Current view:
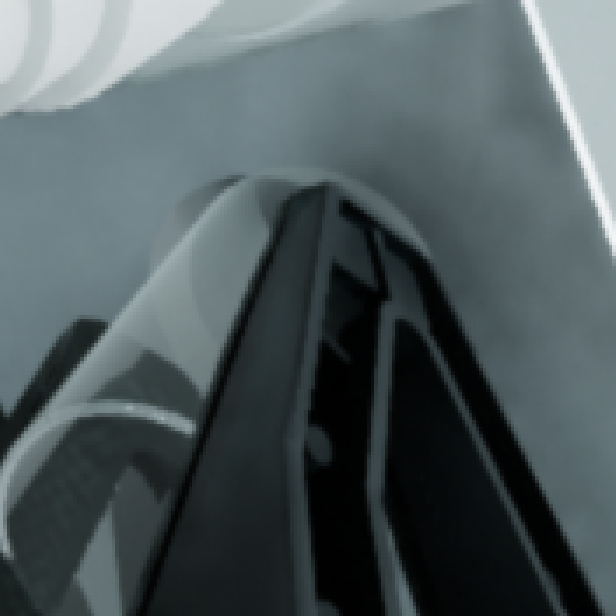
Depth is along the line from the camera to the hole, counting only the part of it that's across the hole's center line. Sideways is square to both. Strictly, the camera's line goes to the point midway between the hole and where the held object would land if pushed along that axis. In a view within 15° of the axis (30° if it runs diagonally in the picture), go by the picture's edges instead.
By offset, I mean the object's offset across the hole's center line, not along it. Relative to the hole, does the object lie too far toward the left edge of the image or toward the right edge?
It lies too far toward the right edge.
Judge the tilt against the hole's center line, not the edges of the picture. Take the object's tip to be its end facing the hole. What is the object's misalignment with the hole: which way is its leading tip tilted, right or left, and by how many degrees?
Left, 3 degrees
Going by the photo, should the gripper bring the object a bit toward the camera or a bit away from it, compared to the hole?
A bit away from the camera, 7.7 mm.
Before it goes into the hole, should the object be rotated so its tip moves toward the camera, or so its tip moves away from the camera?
It should be rotated so its tip moves toward the camera.
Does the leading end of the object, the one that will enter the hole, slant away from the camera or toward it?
away
